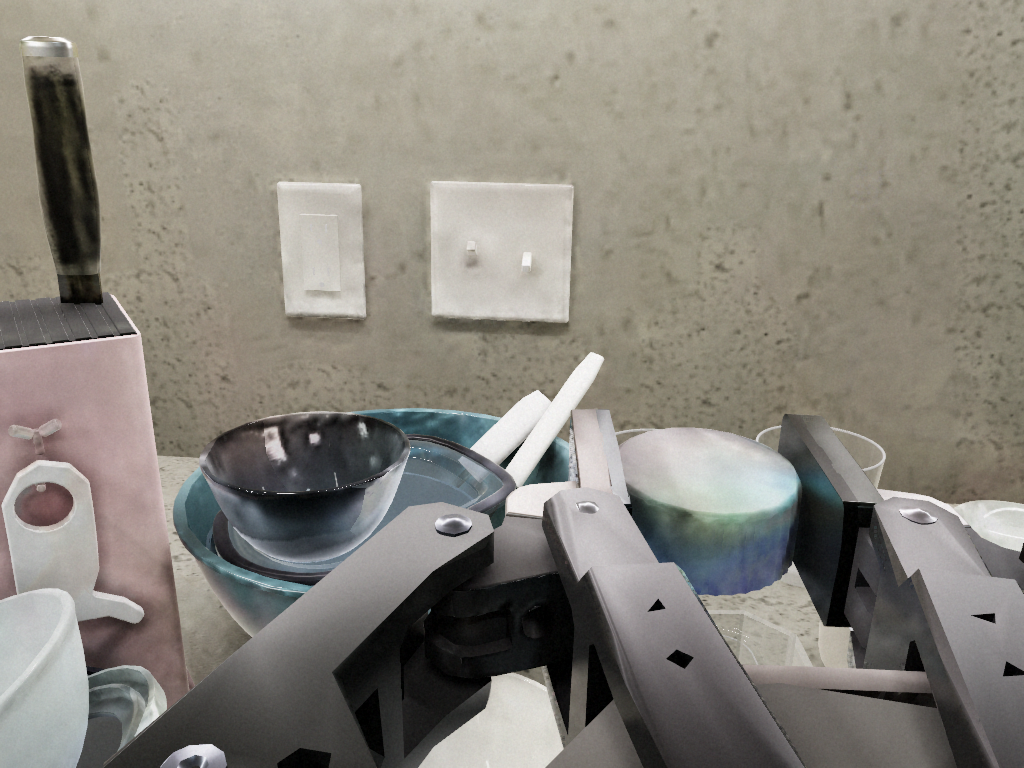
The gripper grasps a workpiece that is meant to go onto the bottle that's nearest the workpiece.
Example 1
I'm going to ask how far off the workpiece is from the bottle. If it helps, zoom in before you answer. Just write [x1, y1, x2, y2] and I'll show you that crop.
[570, 368, 970, 768]
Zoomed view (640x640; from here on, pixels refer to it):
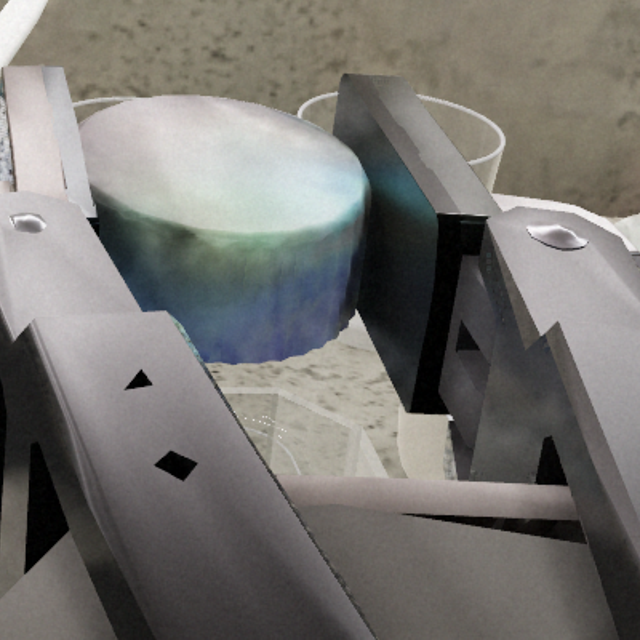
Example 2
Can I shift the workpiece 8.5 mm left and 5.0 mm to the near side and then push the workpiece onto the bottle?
Not yet. That move goes the wrong way. Tilt the workpiece's back end 4 degrees to the far side, pivoting on its bottom. Move the workpiece 8.5 mm right and 5.0 mm to the near side. Then slide it straight on.
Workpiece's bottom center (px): (202, 275)
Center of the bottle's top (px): (260, 453)
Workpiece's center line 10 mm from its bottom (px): (212, 199)
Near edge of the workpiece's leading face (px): (188, 363)
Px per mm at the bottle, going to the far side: 5.2
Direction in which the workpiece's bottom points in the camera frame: [-0.03, 0.92, 0.40]
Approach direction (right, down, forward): [-0.02, 0.94, 0.33]
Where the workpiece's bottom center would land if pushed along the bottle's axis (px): (188, 415)
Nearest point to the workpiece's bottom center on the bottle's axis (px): (277, 309)
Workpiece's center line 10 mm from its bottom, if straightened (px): (210, 196)
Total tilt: 4 degrees
